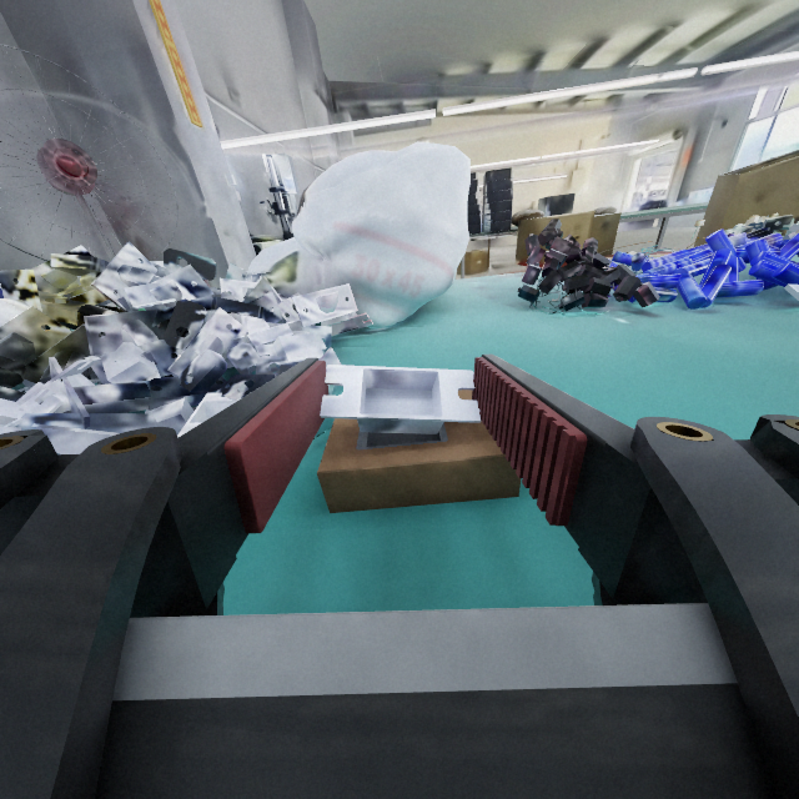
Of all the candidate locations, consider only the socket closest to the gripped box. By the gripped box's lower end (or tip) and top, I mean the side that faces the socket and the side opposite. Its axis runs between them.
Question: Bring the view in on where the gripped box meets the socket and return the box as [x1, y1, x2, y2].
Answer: [340, 330, 520, 510]
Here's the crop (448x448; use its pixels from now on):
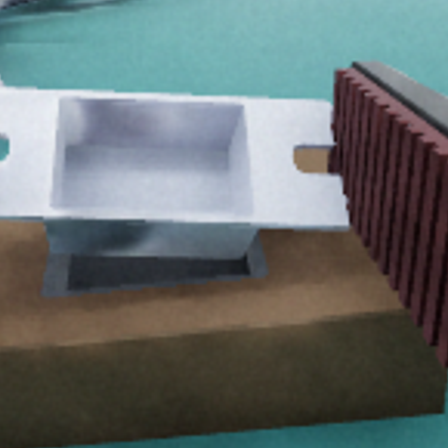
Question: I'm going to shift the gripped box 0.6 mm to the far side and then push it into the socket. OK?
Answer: No. Swing the gripped box's top 8° left and 28° to the far side, pivoting on its lower end. Then make that move, and slide it straight in.
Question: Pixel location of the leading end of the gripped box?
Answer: [146, 200]
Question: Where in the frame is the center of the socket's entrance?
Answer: [152, 239]
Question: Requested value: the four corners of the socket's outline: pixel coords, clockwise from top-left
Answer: [64, 212], [238, 194], [257, 272], [52, 292]
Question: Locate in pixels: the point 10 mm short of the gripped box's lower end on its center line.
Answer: [150, 168]
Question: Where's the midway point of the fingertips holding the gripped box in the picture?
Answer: [150, 128]
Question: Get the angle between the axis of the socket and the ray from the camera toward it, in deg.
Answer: 55°
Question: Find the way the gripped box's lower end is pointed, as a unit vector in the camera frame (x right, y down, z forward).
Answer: [-0.07, 0.55, 0.84]
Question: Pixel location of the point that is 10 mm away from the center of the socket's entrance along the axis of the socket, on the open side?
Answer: [146, 193]
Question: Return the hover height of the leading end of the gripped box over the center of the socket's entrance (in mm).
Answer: 9.1 mm
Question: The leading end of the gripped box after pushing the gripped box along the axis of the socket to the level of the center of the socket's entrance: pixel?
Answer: [152, 241]
